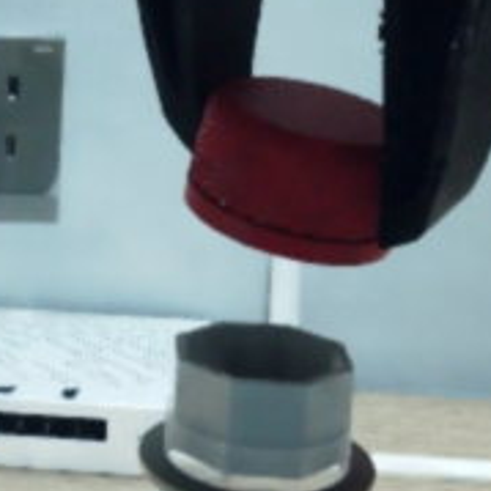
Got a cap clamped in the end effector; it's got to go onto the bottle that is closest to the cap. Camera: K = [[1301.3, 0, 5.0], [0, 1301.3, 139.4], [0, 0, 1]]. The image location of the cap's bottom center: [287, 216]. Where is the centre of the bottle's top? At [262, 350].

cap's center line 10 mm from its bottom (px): [304, 153]
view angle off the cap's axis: 68.8°
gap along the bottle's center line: 16.6 mm
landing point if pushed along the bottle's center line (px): [279, 325]

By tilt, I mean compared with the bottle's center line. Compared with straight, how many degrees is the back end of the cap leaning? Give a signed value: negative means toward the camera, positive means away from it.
-7.6°

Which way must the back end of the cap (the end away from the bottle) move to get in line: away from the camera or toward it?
Away from the camera

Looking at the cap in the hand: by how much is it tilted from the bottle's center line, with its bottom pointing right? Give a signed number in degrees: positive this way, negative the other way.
-10.2

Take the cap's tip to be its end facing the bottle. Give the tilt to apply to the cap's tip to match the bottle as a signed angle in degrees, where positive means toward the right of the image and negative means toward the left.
+10.2°

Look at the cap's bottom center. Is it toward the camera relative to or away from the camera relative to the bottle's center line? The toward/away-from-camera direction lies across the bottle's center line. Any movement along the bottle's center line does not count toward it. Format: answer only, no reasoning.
away
